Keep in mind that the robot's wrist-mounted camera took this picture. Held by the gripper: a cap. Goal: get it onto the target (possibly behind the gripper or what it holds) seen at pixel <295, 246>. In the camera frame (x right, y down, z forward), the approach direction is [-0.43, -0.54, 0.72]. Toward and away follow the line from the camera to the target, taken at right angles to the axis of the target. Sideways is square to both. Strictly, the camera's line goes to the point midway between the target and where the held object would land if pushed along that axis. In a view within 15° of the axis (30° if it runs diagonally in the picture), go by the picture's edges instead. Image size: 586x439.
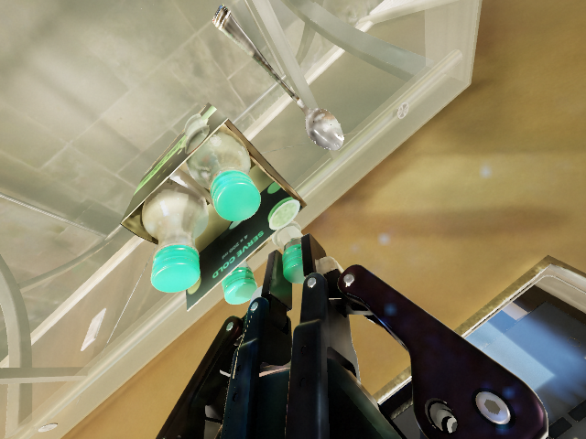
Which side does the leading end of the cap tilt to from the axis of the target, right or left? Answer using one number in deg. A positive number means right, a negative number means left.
21
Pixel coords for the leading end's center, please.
[299, 255]
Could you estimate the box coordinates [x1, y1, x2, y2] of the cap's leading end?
[282, 243, 315, 265]
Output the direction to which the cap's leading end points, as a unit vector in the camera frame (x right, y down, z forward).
[-0.07, -0.64, 0.76]
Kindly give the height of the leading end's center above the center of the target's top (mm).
6.9 mm
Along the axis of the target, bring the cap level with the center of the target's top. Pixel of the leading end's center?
[295, 249]
